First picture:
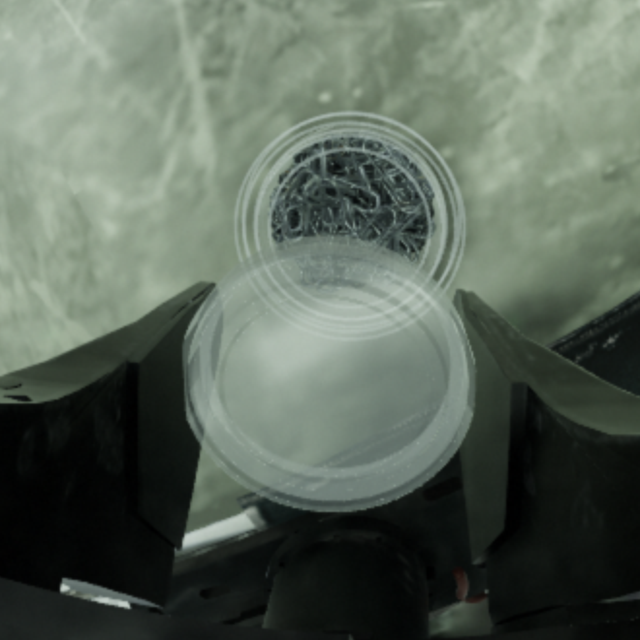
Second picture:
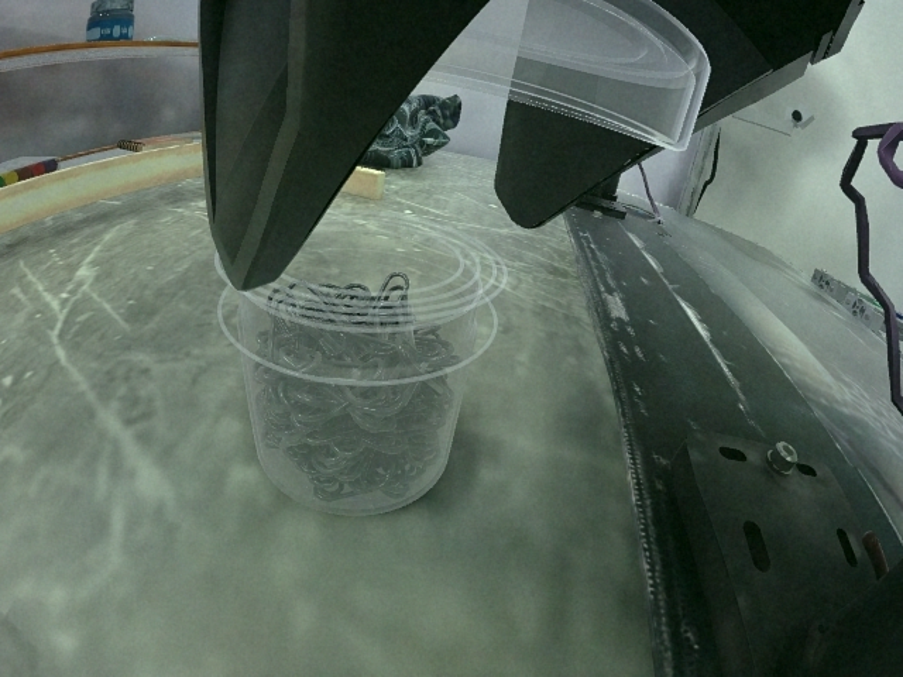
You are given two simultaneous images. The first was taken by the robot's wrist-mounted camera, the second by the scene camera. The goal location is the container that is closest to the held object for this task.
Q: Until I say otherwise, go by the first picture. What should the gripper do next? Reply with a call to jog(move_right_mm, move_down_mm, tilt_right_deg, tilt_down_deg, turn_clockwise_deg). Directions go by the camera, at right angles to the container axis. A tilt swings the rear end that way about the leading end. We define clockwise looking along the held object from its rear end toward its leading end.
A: jog(2.9, -23.8, 0, -4, 0)
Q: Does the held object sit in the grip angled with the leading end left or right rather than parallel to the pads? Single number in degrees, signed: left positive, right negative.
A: 0
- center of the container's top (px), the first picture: (349, 230)
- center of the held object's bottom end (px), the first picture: (329, 369)
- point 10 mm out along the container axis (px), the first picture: (347, 238)
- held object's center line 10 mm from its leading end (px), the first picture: (325, 392)
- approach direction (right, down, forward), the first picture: [0.04, -0.15, 0.99]
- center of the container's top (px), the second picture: (362, 245)
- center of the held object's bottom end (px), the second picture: (477, 88)
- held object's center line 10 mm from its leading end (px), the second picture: (493, 24)
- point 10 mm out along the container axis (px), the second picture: (367, 197)
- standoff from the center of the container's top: 33 mm
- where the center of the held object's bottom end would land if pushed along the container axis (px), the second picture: (440, 293)
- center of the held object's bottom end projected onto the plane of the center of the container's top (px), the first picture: (337, 320)
